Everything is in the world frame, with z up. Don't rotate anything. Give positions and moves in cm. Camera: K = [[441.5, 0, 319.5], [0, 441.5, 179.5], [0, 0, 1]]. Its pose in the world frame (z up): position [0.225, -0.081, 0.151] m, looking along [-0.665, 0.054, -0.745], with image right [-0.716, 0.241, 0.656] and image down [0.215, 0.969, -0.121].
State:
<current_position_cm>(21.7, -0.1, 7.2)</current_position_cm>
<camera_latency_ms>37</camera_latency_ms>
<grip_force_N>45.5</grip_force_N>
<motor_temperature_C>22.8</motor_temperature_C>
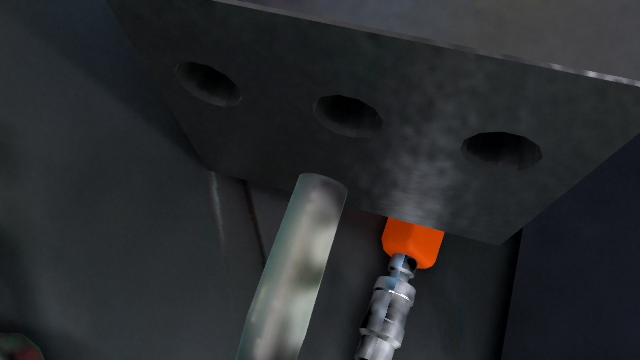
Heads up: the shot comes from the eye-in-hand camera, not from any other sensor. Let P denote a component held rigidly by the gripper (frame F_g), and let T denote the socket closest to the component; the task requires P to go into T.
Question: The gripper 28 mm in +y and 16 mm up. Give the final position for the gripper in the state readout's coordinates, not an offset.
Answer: (21.7, 2.7, 8.8)
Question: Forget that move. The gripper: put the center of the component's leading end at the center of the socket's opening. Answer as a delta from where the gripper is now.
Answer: (-1.5, -1.3, -0.2)
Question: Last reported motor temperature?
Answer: 22.8 C
